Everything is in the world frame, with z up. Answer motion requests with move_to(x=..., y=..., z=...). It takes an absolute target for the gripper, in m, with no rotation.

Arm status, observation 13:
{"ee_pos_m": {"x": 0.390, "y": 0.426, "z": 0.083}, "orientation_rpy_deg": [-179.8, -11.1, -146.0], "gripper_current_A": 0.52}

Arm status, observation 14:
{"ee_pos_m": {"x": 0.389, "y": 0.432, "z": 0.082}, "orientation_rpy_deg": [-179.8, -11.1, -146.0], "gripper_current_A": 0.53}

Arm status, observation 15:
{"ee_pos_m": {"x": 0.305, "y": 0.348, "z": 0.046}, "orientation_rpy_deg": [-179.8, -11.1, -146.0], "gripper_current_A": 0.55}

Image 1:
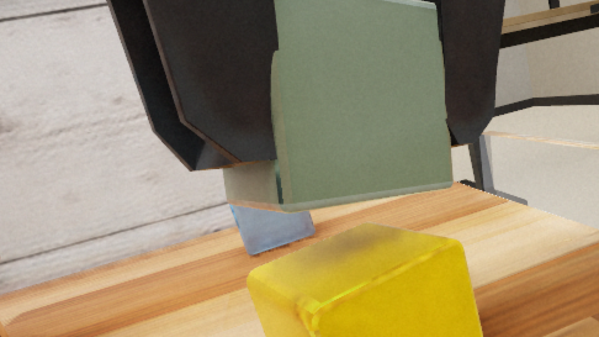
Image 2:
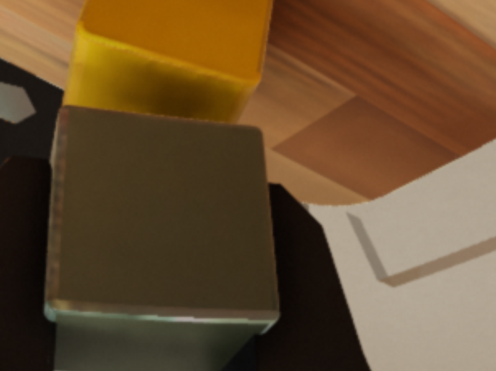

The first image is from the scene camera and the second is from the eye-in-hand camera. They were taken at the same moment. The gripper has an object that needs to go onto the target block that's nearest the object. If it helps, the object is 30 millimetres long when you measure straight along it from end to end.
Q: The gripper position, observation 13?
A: {"x": 0.390, "y": 0.426, "z": 0.083}
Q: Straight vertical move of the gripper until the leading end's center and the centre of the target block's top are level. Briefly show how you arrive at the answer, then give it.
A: Now at {"x": 0.305, "y": 0.348, "z": 0.046}
Move by {"x": 0.000, "y": 0.000, "z": -0.010}
x: 0.305 + 0.000 = 0.305
y: 0.348 + 0.000 = 0.348
z: 0.046 - 0.010 = 0.036
Answer: move_to(x=0.305, y=0.348, z=0.036)
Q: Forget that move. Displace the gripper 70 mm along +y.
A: move_to(x=0.305, y=0.418, z=0.046)
